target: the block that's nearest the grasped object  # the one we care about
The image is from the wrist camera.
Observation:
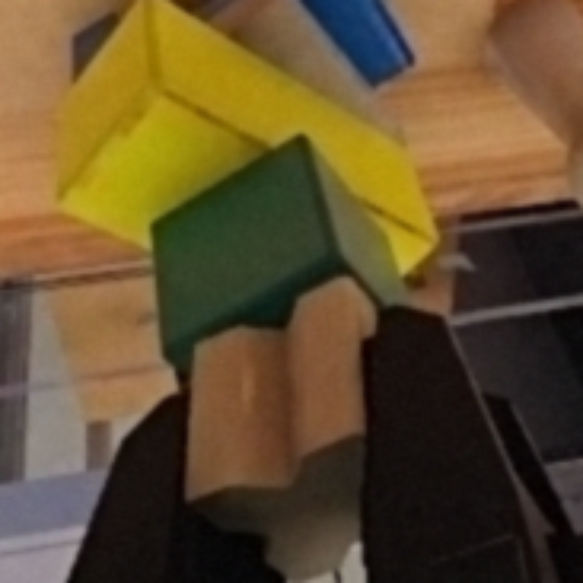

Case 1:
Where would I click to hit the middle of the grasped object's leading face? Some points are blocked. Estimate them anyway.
[316, 359]
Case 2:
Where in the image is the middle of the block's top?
[302, 362]
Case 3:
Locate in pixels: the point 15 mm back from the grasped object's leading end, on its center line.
[320, 449]
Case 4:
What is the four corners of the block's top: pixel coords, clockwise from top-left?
[157, 360], [340, 256], [434, 365], [271, 451]
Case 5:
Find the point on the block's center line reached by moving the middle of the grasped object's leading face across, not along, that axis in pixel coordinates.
[306, 380]
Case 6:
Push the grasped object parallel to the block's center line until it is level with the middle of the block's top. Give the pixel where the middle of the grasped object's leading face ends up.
[312, 342]
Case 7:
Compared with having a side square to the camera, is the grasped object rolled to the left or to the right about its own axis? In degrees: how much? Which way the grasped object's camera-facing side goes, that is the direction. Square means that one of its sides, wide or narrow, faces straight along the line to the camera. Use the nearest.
31 degrees left
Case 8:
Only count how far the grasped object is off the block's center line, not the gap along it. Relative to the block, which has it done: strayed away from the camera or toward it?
toward
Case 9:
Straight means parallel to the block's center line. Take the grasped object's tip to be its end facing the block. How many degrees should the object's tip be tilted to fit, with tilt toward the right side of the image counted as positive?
-8°
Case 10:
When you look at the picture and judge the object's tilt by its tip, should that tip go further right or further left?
The tip should go further left.
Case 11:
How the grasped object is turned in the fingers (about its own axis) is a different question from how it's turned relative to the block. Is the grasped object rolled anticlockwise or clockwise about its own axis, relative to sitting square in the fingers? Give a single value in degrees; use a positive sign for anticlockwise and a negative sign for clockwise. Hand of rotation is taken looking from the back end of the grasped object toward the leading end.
0
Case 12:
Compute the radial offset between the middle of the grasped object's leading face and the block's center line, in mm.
4.4
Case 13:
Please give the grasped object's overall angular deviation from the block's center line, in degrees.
8
